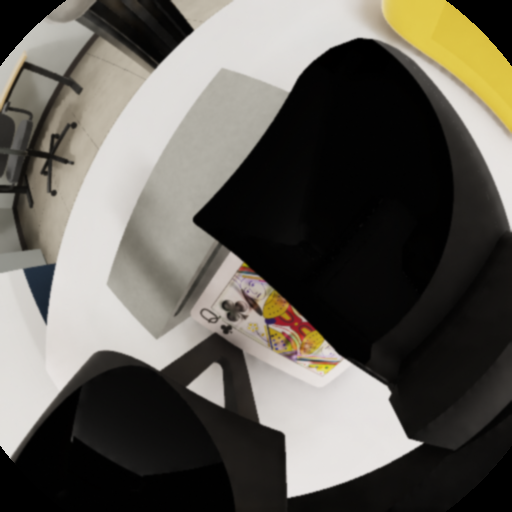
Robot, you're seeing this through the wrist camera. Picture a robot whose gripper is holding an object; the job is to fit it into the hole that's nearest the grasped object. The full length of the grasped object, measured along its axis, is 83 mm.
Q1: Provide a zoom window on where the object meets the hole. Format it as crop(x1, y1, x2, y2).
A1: crop(110, 110, 390, 390)
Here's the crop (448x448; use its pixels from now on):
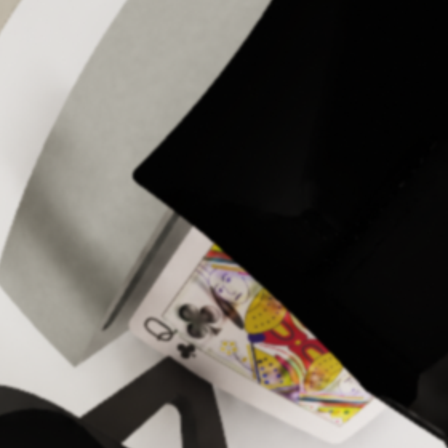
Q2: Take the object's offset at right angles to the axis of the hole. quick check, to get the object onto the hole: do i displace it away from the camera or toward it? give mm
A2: toward the camera, 5.4 mm
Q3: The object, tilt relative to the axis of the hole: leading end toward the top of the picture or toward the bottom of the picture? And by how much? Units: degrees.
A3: 5° down
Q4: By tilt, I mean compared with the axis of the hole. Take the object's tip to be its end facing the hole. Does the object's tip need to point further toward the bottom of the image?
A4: No
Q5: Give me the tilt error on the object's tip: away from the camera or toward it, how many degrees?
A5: Toward the camera, 13°
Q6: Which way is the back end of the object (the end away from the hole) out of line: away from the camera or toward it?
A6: Away from the camera
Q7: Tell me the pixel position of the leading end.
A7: [171, 258]
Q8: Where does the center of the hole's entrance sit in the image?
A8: [157, 245]
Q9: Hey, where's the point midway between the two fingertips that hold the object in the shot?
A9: [250, 305]
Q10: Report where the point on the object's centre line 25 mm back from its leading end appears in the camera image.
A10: [250, 310]
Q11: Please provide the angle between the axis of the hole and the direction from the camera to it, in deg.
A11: 74
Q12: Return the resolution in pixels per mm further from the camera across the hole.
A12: 1.1
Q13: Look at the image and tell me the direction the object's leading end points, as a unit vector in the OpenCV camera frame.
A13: [-0.82, -0.57, -0.10]
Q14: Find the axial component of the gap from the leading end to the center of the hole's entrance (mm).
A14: 3.5
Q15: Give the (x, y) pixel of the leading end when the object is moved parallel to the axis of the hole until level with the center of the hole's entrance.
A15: [161, 250]
